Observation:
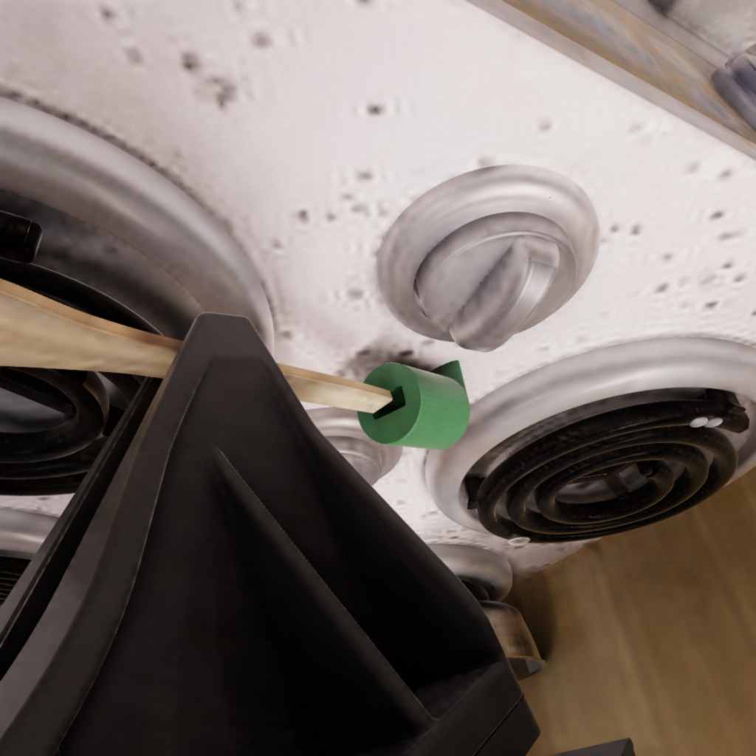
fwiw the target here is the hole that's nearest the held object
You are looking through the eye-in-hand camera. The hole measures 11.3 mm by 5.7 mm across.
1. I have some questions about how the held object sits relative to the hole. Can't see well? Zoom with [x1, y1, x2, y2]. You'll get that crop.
[290, 340, 430, 480]
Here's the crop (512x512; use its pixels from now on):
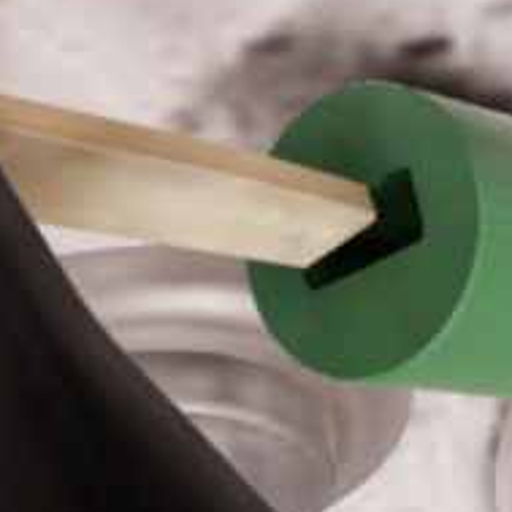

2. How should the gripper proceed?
Roll the held object 8° clockwise, as seen from its rear end. Then slide it straight in.

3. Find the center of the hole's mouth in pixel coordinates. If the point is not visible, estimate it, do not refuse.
[357, 229]

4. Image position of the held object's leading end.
[333, 227]

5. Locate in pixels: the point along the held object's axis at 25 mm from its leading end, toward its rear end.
[84, 177]

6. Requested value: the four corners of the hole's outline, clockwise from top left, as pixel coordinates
[290, 222], [408, 163], [427, 237], [307, 294]

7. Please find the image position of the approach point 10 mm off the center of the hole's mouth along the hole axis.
[267, 212]

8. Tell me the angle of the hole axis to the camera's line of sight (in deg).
39°

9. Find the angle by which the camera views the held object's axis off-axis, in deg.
39°

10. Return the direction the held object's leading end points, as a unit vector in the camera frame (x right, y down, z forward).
[0.62, 0.16, 0.77]

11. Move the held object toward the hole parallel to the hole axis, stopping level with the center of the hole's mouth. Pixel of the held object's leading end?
[359, 232]
